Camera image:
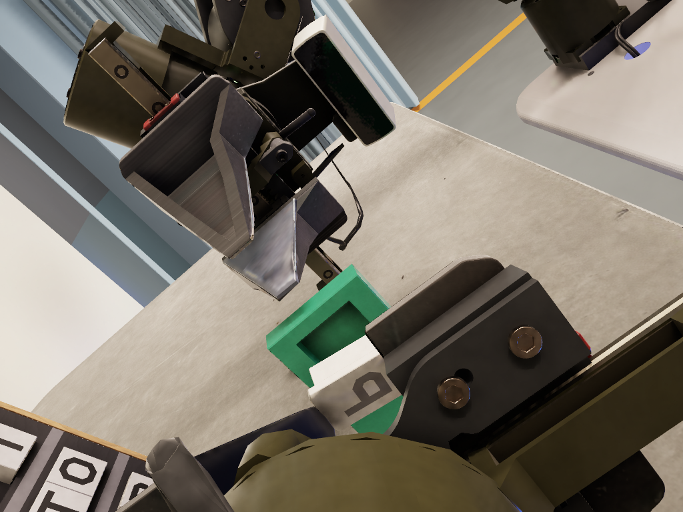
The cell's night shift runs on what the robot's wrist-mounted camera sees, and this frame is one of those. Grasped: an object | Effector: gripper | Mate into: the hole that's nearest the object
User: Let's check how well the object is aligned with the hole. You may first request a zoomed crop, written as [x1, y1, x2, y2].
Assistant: [210, 240, 420, 450]
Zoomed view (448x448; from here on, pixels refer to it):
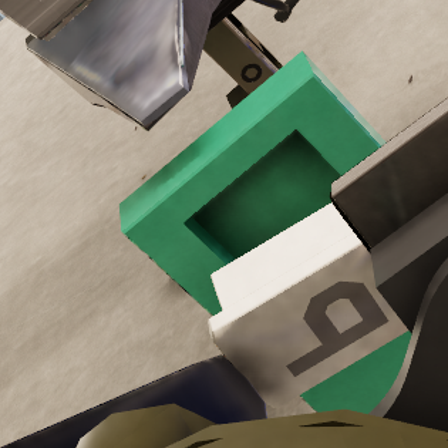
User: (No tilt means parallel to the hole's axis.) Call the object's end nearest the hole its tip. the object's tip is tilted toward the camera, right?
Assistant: yes
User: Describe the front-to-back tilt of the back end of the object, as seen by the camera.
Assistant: Leaning away from the camera
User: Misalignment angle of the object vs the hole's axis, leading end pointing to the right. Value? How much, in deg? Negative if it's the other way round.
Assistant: -3.6
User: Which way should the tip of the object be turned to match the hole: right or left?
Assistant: Right
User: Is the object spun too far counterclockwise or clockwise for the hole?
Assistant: Clockwise
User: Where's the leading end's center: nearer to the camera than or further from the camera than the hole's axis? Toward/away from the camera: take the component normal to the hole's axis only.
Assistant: Nearer
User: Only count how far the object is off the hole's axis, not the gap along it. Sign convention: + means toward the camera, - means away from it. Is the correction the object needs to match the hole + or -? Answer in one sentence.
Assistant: The correction is -.
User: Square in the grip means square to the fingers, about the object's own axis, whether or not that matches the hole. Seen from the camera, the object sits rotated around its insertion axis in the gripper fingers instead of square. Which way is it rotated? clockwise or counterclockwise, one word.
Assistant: clockwise
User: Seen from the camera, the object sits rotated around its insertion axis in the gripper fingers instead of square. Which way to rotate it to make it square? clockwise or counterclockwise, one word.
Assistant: counterclockwise
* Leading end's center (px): [303, 277]
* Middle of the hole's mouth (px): [284, 221]
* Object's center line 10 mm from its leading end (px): [322, 321]
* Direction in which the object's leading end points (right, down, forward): [-0.27, -0.49, 0.82]
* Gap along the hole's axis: 24.3 mm
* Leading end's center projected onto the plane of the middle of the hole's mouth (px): [278, 204]
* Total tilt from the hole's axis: 12.1°
